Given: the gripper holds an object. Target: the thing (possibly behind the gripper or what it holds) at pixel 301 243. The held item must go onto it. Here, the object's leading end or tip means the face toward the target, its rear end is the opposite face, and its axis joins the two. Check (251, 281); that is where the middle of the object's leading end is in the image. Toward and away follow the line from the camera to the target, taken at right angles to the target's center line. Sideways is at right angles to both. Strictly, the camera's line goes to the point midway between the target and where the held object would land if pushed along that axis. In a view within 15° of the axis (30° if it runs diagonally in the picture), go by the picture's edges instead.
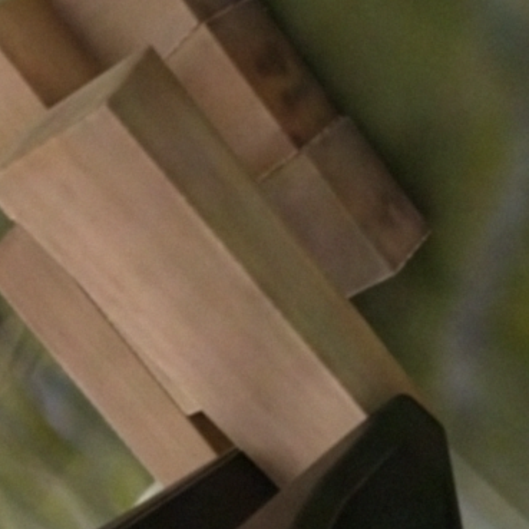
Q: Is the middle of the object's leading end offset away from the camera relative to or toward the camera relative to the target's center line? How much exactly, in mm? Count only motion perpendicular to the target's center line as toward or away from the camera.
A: 2.0 mm toward
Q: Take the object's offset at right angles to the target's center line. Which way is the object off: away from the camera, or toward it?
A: toward
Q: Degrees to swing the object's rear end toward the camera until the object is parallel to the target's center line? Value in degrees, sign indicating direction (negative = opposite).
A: -5.9
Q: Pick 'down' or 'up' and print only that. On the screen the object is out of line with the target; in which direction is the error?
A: up
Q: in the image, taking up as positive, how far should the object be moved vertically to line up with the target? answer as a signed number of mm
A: -1.1 mm
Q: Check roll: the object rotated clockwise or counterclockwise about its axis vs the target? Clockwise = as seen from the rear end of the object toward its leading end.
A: clockwise
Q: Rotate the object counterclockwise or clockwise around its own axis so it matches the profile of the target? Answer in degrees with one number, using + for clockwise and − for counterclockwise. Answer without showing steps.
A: -10.2
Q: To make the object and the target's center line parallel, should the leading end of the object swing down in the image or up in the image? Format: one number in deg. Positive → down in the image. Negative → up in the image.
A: 16.8
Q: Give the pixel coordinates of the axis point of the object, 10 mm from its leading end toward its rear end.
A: (233, 326)
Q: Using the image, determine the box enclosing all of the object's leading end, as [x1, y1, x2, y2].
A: [29, 41, 441, 446]
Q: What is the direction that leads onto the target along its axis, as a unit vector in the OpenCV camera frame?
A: [0.52, -0.53, 0.67]
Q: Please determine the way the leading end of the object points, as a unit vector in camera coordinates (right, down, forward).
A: [0.25, -0.67, 0.70]
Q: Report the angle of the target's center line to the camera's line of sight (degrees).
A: 43.5
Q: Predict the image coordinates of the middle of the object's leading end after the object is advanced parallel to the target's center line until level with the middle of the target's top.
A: (302, 232)
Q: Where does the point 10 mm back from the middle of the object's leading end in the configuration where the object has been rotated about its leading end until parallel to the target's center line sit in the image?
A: (214, 316)
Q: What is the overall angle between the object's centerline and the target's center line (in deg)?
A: 17.8
